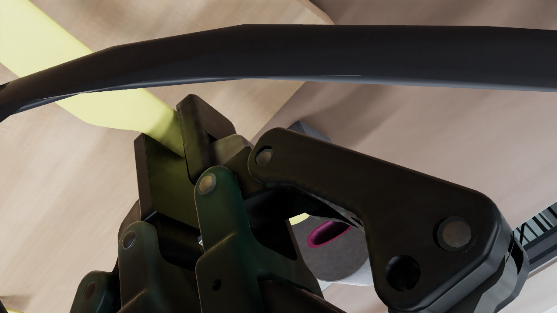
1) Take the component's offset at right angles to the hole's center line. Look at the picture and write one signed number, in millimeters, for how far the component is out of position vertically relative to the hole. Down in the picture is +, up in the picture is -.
-1.3 mm
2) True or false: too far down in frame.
False
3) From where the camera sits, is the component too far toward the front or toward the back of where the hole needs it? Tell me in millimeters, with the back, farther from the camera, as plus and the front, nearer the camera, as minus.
+3.3 mm
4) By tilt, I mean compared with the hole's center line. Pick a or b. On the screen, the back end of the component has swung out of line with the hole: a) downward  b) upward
b
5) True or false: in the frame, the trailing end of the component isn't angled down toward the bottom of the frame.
True
